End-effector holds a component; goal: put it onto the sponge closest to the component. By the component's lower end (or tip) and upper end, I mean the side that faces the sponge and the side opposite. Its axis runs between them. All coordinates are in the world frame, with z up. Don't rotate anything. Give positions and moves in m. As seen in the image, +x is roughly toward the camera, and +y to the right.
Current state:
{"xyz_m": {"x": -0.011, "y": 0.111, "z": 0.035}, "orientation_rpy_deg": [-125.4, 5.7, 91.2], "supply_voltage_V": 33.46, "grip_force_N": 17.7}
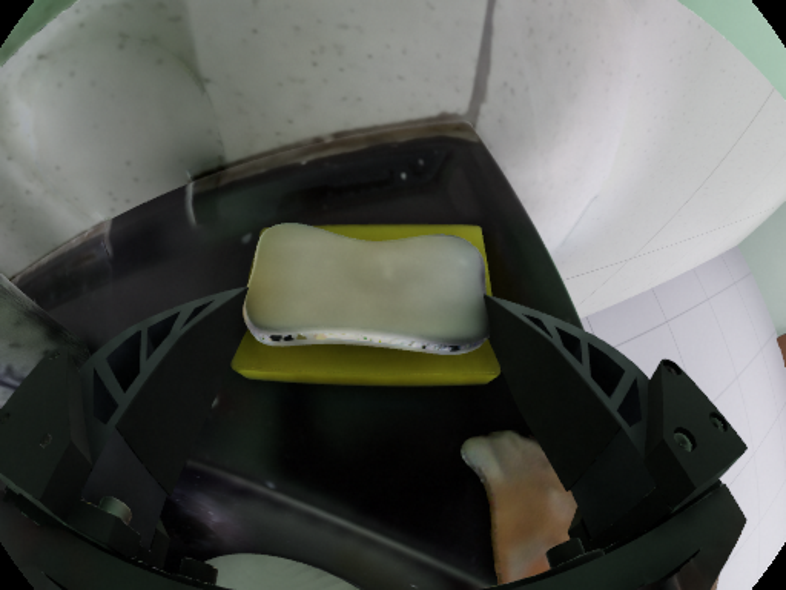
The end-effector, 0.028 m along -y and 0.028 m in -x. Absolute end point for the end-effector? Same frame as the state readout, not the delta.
{"x": -0.039, "y": 0.083, "z": 0.035}

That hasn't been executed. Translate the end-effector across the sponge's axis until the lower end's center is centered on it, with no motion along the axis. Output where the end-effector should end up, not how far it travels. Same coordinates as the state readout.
{"x": -0.017, "y": 0.108, "z": 0.035}
